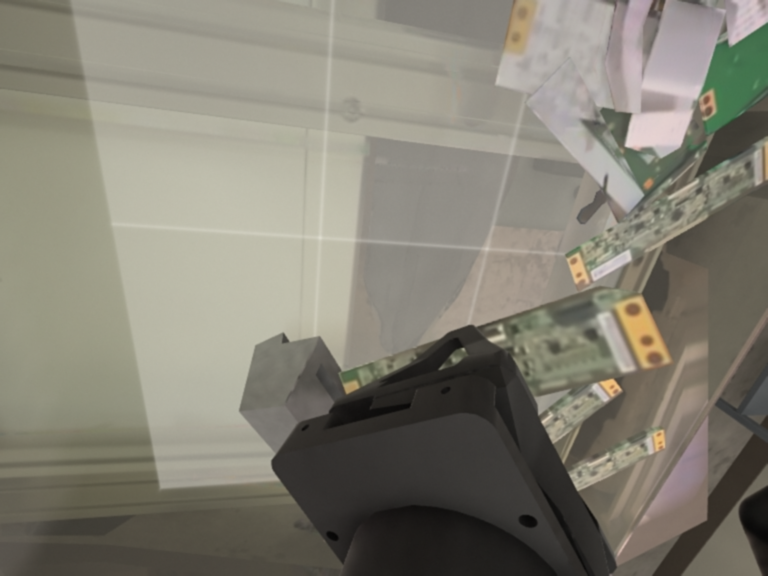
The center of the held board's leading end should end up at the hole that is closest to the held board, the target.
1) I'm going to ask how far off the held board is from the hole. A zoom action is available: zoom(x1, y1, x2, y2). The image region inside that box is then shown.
zoom(270, 190, 620, 540)
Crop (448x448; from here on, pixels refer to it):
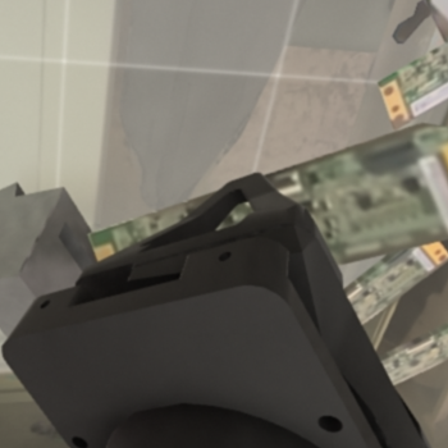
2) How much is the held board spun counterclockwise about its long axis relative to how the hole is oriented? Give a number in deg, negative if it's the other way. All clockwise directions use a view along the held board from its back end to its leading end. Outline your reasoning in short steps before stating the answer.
Across its leading end, its midline runs from [89, 233] to [120, 317]
Matched to the hole, that would run from [78, 246] to [129, 301]
So it's rolled about 32° clockwise
Answer: -32
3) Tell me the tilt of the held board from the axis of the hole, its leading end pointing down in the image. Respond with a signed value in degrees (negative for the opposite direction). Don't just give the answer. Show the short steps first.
Leading end at [104, 274]
50 mm back along its center line: [196, 248]
If it were straight, that would be at [205, 263]
The difference has a component of 16.3 px up in the image
At about 2.43 px/mm, that's 16.3 / 2.43 = 6.7 mm
Its back end leans asin(6.7 / 50) = 8° that way, so its leading end points down in the image
Answer: 8
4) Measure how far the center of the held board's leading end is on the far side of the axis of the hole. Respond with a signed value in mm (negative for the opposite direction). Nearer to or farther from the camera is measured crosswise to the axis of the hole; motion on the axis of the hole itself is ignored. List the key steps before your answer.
Leading end at [104, 274], hole at [85, 263]
Gap along the axis ≈ 6.0 mm
Pushed straight in, it lands at [94, 276]
Its miss has a component of 7.8 px away from the camera
Scale that way ≈ 1.12 px/mm
Offset = 7.8 / 1.12 = 7.0 mm
Answer: 7.0
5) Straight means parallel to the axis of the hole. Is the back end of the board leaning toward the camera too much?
Yes
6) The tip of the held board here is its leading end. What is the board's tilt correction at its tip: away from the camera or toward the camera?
The tip needs 7° toward the camera.
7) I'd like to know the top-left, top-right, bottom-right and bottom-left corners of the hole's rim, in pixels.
[65, 221], [108, 287], [103, 303], [58, 236]
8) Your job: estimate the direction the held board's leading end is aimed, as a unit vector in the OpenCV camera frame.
[-0.82, 0.37, 0.44]
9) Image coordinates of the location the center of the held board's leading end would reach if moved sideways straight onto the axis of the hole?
[96, 262]
